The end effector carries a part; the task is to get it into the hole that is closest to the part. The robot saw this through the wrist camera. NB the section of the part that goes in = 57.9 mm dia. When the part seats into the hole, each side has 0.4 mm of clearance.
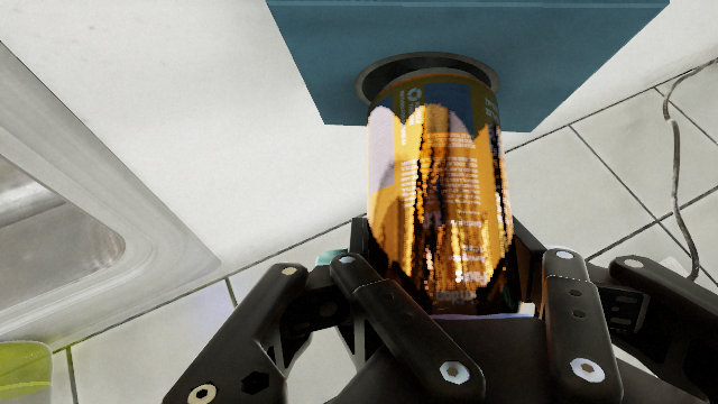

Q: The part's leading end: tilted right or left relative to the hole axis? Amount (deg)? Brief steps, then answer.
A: Leading end at (429, 100)
50 mm back along its center line: (436, 203)
If it were straight, that would be at (424, 207)
The difference has a component of 11.1 px right
At about 2.36 px/mm, that's 11.1 / 2.36 = 4.7 mm
Its rear end leans asin(4.7 / 50) = 5° that way, so its leading end points left
So: 5° left
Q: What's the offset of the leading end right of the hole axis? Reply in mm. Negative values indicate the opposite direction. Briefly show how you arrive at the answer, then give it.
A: Leading end at (429, 100), hole at (424, 91)
Gap along the axis ≈ 4.8 mm
Pushed straight in, it lands at (429, 90)
Its miss has a component of 5.2 px right
Scale that way ≈ 2.18 px/mm
Offset = 5.2 / 2.18 = 2.4 mm
So: +2.4
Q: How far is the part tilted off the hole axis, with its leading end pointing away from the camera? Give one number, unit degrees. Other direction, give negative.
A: +8
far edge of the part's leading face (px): (428, 126)
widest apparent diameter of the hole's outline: 129 px
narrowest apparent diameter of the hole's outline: 59 px
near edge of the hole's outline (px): (425, 56)
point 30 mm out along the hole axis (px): (421, 153)
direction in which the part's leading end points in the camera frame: [0.00, -0.96, 0.30]
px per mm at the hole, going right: 2.2
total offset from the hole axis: 2.5 mm
